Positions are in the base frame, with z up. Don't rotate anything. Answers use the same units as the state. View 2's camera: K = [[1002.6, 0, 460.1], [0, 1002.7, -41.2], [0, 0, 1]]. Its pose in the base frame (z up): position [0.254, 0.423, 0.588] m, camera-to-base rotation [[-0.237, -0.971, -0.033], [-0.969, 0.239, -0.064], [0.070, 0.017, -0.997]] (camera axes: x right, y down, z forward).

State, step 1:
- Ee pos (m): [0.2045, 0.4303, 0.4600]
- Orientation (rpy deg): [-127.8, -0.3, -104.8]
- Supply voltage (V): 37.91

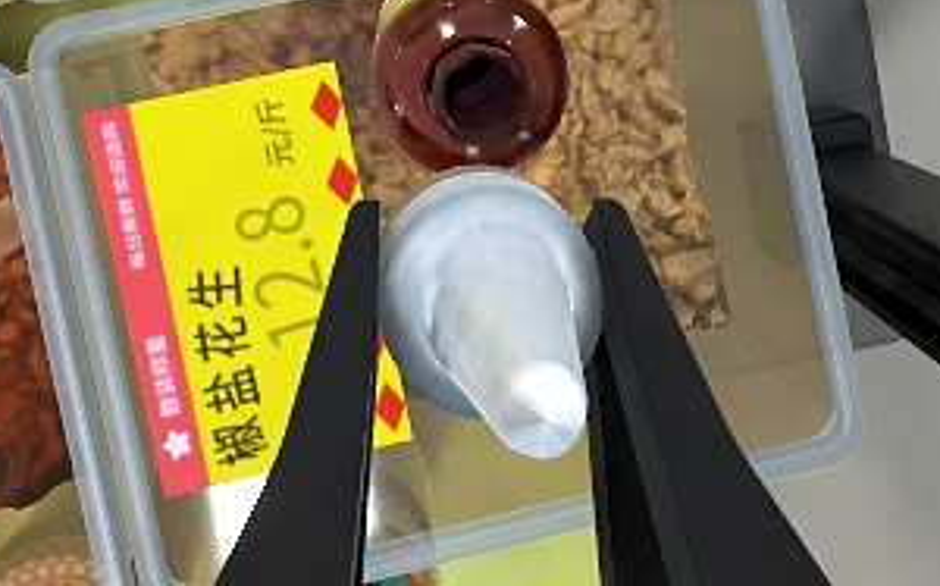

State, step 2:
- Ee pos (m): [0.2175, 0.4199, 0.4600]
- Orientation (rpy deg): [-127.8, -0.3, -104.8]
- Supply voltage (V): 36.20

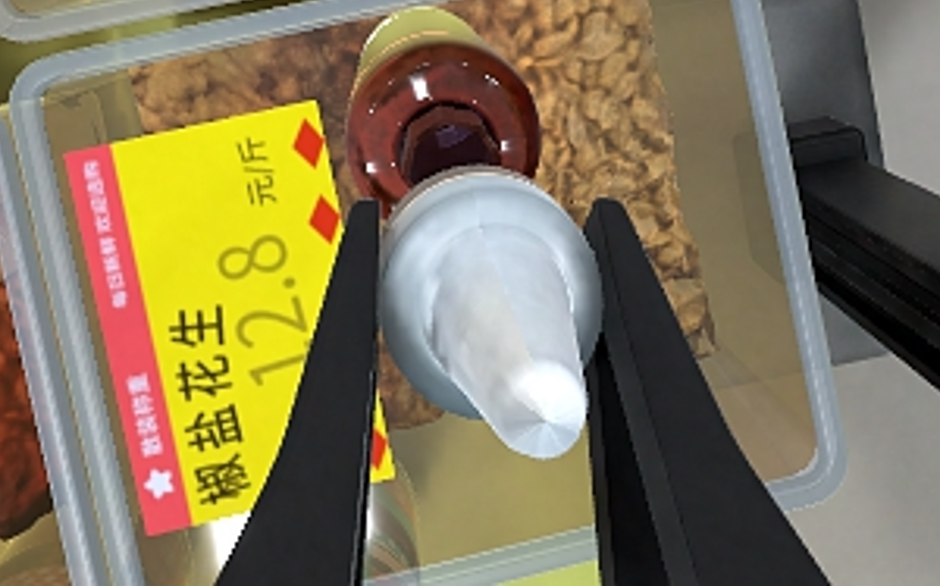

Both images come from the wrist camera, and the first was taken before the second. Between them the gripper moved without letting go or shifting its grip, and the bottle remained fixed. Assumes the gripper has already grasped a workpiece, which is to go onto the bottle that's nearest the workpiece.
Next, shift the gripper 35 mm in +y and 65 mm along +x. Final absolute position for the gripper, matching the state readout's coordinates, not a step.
[0.2825, 0.4549, 0.4600]
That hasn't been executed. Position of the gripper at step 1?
[0.2045, 0.4303, 0.4600]
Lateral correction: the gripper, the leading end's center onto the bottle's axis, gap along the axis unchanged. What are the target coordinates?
[0.2116, 0.4193, 0.4600]
